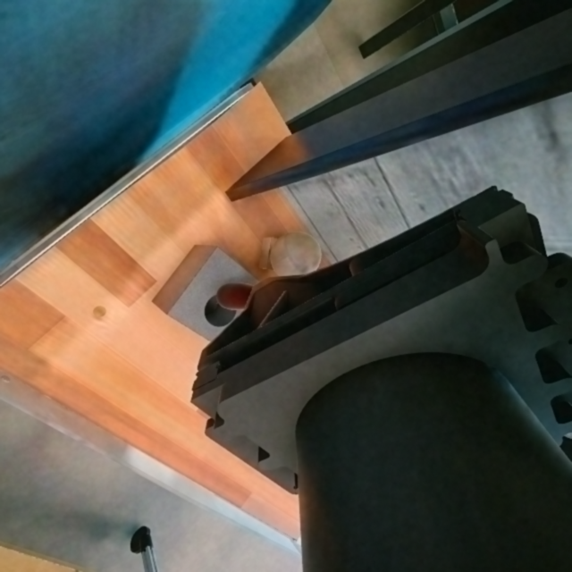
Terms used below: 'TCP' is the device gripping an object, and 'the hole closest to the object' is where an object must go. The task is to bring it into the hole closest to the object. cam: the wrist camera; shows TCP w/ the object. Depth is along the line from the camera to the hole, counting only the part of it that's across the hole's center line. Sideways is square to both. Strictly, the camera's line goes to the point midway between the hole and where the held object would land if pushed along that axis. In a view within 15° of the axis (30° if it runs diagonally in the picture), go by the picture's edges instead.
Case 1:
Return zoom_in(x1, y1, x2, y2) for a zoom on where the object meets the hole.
zoom_in(180, 250, 280, 350)
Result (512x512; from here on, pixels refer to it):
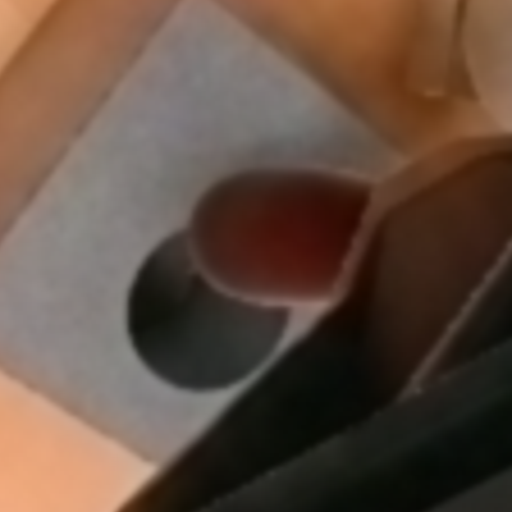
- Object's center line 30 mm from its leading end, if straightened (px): (334,270)
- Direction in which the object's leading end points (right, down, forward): [-0.60, 0.01, 0.80]
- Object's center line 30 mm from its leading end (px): (349,237)
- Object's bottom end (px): (241,234)
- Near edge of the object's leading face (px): (189,210)
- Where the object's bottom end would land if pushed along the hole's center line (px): (236,232)
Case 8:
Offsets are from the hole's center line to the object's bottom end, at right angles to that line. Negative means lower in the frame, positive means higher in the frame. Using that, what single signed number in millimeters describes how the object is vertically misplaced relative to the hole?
+11.0 mm
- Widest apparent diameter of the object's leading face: 122 px
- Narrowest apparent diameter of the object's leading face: 111 px
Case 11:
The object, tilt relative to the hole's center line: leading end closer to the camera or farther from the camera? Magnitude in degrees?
Closer, 0.3°
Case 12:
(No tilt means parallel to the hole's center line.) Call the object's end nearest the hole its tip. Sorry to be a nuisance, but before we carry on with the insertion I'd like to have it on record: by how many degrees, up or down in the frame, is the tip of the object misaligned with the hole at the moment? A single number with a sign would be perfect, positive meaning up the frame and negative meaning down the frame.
-8.7°
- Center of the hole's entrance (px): (211,306)
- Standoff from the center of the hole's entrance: 1.6 mm
